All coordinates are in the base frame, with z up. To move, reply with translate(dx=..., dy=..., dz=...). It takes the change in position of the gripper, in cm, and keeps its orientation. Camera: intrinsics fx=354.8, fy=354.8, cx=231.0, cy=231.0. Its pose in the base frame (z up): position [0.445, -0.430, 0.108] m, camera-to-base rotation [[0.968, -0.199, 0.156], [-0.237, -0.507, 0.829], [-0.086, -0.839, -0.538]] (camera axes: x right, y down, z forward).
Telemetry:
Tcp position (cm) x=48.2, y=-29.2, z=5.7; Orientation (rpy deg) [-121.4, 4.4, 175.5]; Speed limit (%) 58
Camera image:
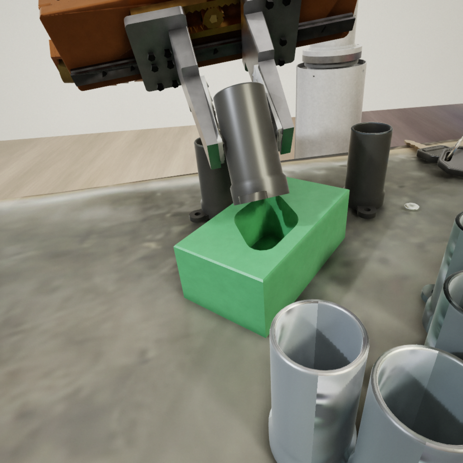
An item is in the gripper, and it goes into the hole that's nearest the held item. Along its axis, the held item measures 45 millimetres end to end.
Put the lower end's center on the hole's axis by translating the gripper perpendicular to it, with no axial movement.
translate(dx=0.2, dy=0.0, dz=0.0)

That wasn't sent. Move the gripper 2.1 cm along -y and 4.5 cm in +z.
translate(dx=0.0, dy=-2.1, dz=4.5)

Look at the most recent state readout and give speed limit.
58%
